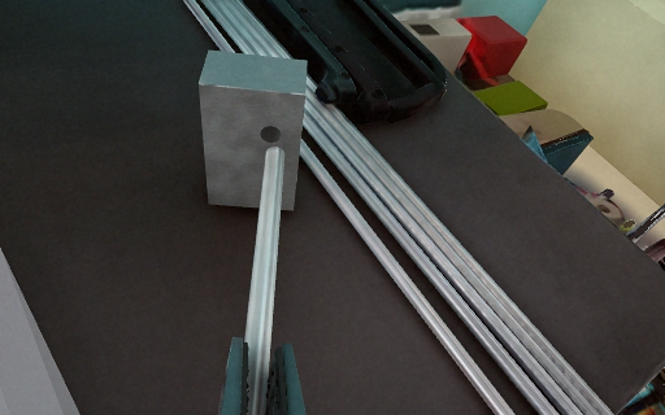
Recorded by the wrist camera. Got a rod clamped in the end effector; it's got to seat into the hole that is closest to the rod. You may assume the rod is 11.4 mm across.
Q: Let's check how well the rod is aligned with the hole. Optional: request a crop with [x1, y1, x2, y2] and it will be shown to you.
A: [210, 100, 340, 230]
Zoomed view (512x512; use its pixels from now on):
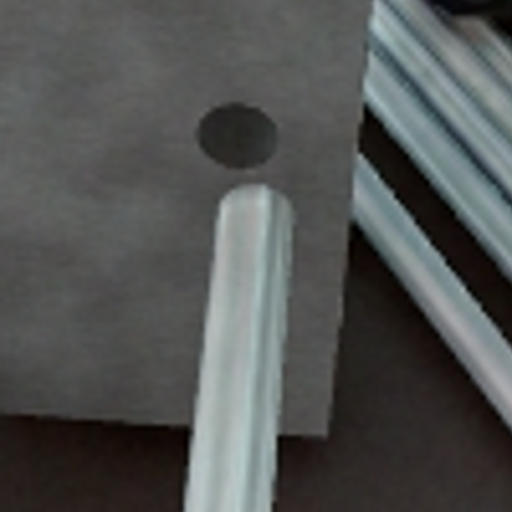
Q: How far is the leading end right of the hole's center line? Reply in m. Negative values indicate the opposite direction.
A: 0.0041
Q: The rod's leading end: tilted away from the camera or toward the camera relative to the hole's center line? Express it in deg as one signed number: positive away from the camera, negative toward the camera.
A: 1
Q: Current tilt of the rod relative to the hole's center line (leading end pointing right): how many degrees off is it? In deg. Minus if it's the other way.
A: 0
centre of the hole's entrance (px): (238, 136)
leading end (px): (256, 213)
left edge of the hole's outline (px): (196, 131)
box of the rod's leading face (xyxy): [218, 184, 293, 241]
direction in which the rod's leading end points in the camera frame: [-0.02, -0.72, 0.69]
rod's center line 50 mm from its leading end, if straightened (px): (230, 455)
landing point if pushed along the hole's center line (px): (263, 142)
